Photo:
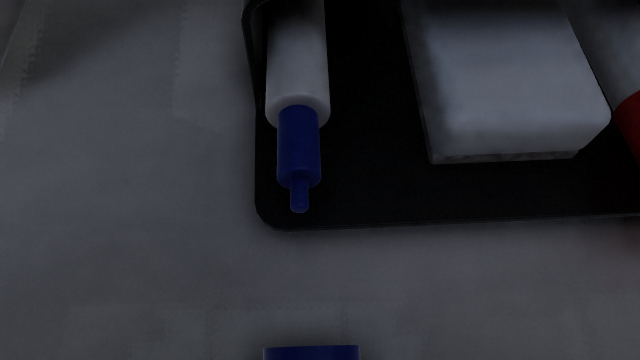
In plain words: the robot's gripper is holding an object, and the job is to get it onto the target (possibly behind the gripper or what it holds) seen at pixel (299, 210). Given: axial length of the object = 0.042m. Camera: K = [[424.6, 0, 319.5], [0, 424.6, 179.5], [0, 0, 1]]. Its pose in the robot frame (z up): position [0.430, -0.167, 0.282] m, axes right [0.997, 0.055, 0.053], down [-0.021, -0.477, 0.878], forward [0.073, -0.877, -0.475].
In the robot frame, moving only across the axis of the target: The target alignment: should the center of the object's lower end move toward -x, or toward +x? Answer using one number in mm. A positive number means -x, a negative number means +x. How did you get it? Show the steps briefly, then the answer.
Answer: Move to the right ≈ -1.5 mm, along [1.00, 0.03, 0.00]
Move further from the camera ≈ 2.4 mm, along [0.03, -1.00, 0.00]
x: -1.5 × 1.0 + 2.4 × 0.03 = -1.4 mm
Answer: +1.4

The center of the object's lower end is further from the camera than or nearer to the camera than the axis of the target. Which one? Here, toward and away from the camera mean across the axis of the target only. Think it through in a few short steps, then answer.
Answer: Leading end at (311, 346), target at (299, 210)
Gap along the axis ≈ 30.7 mm
Pushed straight on, it lands at (305, 205)
Its miss has a component of 4.3 px nearer to the camera
Scale that way ≈ 1.79 px/mm
Offset = 4.3 / 1.79 = 2.4 mm
Answer: Nearer

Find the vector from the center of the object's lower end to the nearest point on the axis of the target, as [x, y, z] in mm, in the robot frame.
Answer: [-1.4, -2.5, 0.0]

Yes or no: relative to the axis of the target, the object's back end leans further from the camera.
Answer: Yes

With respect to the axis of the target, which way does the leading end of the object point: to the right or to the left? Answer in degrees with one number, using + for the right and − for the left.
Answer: +1

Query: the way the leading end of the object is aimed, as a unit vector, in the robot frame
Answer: [0.02, 0.10, -0.99]

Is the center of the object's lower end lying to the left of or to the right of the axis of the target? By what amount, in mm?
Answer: Right, 1.5 mm

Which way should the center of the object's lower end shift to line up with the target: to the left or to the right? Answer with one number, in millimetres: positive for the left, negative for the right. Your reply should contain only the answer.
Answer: +1.5
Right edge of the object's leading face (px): (359, 345)
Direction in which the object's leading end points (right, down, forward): [-0.03, -0.92, 0.38]
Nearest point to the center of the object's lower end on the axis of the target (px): (304, 348)
